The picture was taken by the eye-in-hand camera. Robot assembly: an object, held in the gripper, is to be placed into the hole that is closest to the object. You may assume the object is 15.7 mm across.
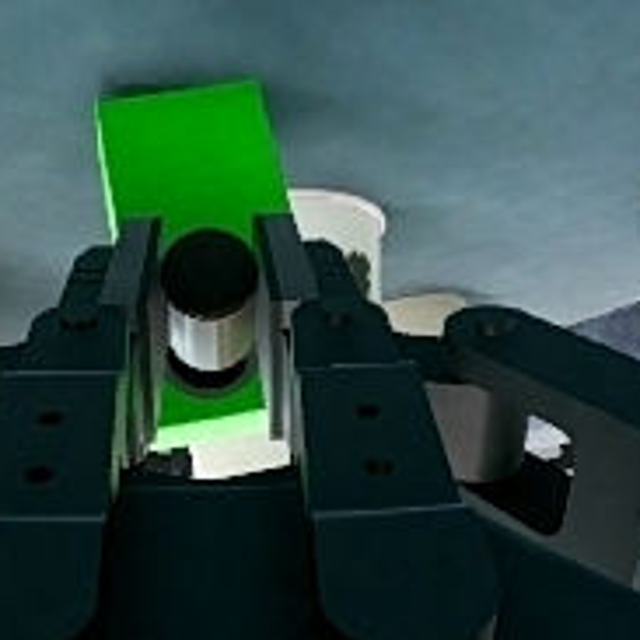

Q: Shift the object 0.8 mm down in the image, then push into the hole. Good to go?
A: Not yet. Tilt the object's back end 4.5 deg right, pivoting on its leading end. Then make that move, and push it straight in.
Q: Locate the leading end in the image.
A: (211, 329)
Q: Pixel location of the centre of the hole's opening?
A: (208, 347)
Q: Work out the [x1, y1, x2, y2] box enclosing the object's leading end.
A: [167, 288, 254, 370]
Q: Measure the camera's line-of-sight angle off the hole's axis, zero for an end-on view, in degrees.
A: 14.1 deg
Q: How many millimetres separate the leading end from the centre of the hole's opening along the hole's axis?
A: Can't tell exactly when looking along the axis: about 7 to 26 mm. A side view would help.
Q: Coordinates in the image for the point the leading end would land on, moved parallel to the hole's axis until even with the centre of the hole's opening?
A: (207, 343)
